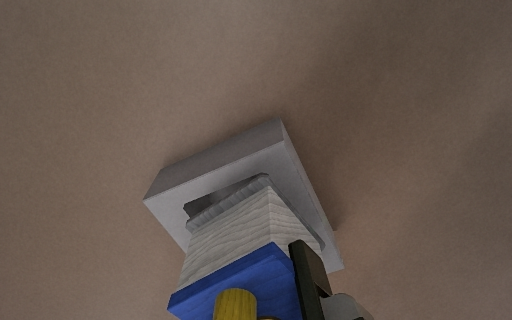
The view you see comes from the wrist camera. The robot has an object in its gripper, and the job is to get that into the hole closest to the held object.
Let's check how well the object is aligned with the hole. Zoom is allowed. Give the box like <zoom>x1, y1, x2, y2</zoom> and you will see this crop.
<zoom>130, 60, 390, 320</zoom>
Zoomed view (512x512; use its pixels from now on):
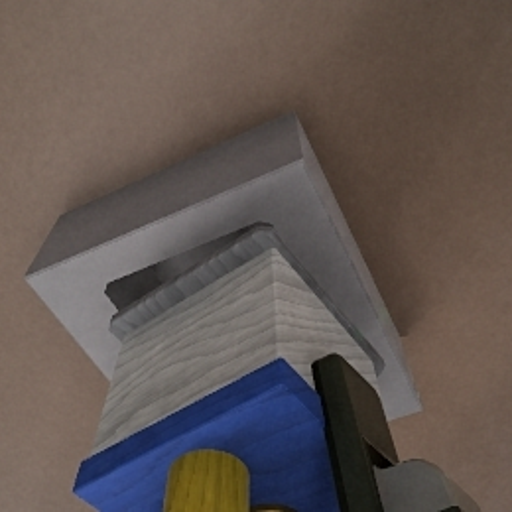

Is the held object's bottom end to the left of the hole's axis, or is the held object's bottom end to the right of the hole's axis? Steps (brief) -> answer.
Leading end at (249, 340), hole at (228, 326)
Gap along the axis ≈ 16.2 mm
Pushed straight in, it lands at (249, 305)
Its miss has a component of 20.5 px to the right
Scale that way ≈ 3.03 px/mm
Offset = 20.5 / 3.03 = 6.8 mm
So: Right

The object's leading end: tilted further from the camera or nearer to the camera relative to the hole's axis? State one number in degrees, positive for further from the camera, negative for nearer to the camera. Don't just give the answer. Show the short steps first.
If it were straight, the object would be seen about 43° from end-on
It's seen about 43° from end-on
Its back end leans 43 - 43 = 0°
So: 0

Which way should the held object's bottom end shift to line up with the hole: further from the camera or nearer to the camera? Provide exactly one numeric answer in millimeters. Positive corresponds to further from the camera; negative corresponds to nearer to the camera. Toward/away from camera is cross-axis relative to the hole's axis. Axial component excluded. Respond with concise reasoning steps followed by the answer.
Leading end at (249, 340), hole at (228, 326)
Gap along the axis ≈ 16.2 mm
Pushed straight in, it lands at (249, 305)
Its miss has a component of 21.3 px nearer to the camera
Scale that way ≈ 2.35 px/mm
Offset = 21.3 / 2.35 = 9.1 mm
So: 9.1

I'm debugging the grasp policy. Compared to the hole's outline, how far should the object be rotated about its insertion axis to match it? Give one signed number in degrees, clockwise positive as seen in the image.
11°

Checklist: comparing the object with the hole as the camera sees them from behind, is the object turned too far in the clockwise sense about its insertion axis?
No

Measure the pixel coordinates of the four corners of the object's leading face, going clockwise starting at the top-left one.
(105, 318), (266, 218), (387, 362), (236, 436)

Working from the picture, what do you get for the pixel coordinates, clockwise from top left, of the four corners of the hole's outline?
(99, 286), (268, 217), (347, 363), (196, 414)

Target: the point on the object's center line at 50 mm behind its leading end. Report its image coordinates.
(248, 500)

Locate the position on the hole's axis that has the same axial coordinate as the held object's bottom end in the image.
(226, 362)
